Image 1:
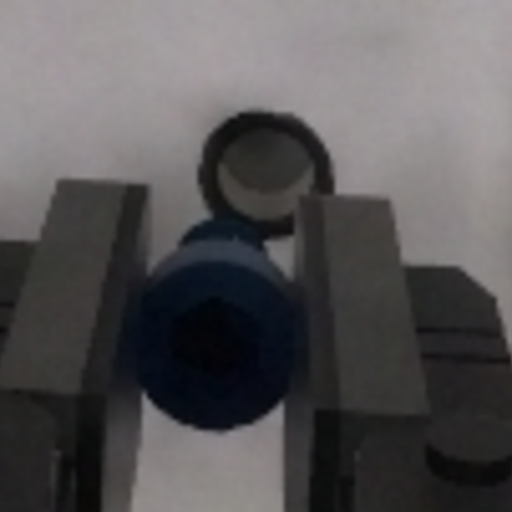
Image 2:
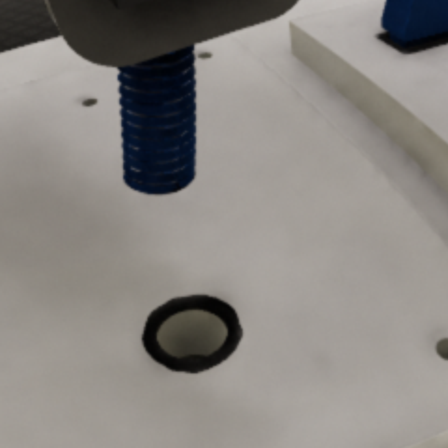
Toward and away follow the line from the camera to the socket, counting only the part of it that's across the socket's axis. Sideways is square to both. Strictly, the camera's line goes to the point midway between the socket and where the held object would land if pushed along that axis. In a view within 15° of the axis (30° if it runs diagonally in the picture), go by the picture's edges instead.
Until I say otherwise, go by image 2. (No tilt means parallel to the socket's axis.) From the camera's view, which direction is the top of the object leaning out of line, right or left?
Right
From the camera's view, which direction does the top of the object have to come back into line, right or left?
Left
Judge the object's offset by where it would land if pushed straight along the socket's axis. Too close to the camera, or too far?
Too far.
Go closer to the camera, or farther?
Closer.
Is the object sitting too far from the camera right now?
Yes
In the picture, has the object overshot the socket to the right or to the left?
It has overshot to the left.
